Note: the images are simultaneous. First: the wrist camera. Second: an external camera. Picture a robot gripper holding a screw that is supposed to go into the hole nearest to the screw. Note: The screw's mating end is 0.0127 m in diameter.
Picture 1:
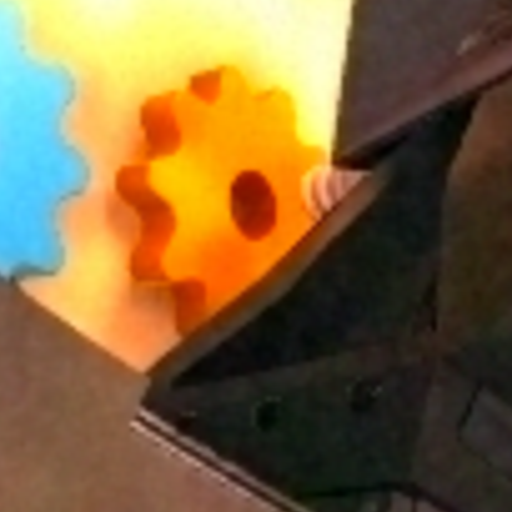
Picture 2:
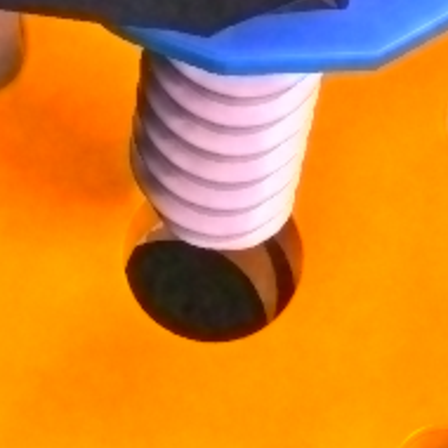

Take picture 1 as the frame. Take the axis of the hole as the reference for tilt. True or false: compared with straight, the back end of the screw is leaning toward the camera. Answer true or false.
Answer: true

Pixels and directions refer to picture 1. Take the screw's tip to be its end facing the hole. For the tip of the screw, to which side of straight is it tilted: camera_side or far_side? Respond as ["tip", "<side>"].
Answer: ["tip", "far_side"]

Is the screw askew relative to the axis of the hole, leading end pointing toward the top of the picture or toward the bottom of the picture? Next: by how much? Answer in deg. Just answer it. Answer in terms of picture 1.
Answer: Down, 4°

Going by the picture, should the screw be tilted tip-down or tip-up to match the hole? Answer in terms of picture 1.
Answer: tip-up

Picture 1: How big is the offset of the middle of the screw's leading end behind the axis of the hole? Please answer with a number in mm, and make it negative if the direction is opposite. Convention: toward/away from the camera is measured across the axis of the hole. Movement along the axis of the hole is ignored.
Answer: -0.1

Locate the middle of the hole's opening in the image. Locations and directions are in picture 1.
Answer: (253, 205)

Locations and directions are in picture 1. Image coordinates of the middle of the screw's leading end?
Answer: (319, 194)

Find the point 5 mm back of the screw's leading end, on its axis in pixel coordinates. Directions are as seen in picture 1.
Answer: (338, 188)

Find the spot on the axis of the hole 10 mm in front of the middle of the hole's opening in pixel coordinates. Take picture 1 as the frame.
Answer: (293, 197)

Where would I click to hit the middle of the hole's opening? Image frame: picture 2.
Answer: (212, 256)

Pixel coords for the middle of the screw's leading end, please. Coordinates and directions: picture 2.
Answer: (217, 188)

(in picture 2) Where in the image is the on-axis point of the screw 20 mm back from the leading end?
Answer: (243, 50)

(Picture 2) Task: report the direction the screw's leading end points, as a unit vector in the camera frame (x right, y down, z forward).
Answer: [-0.06, 0.43, 0.90]

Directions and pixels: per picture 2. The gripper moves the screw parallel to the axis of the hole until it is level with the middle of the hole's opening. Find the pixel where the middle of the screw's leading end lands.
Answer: (209, 255)

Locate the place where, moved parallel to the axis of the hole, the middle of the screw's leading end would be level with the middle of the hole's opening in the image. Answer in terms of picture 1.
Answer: (253, 206)
